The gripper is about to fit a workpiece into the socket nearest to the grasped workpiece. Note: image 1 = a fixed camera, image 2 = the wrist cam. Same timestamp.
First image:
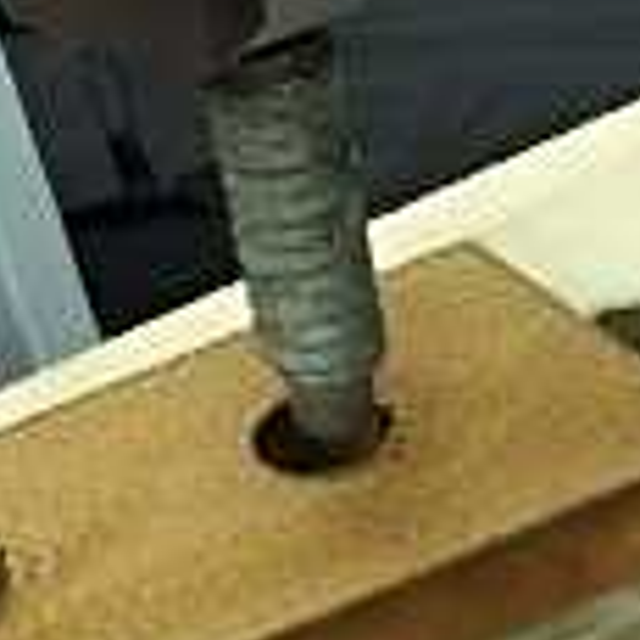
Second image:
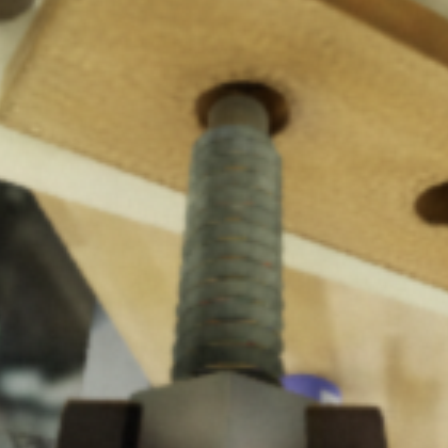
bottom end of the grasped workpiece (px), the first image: [336, 415]
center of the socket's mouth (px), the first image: [319, 429]
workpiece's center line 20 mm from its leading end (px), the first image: [298, 224]
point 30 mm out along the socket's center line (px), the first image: [228, 131]
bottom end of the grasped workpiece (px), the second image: [238, 114]
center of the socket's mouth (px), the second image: [243, 114]
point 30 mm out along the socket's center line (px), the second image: [232, 330]
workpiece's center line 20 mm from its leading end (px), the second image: [232, 241]
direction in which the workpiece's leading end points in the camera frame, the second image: [0.04, -0.75, 0.66]
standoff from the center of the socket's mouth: 1.5 mm
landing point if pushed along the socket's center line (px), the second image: [238, 105]
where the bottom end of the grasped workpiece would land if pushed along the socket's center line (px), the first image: [340, 430]
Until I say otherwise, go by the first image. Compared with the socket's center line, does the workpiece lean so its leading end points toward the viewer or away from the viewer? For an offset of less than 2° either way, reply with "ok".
away
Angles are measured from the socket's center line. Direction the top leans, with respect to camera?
Toward the camera.
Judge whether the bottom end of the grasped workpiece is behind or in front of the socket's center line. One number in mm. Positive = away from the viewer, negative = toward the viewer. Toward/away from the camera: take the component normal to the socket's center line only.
-0.8
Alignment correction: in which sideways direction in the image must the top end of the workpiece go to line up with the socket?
Left
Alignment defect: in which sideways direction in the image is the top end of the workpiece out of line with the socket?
Right
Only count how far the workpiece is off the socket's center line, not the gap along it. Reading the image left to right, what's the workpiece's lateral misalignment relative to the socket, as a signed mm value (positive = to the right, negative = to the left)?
+1.7 mm
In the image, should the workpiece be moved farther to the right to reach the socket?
No
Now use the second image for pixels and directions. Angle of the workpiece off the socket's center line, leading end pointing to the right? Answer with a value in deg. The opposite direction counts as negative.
0
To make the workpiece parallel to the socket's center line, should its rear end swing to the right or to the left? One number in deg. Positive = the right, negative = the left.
0
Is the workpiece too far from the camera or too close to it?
Too close to the camera, by 1.8 mm.
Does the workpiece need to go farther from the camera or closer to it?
Farther from the camera, by 1.8 mm.
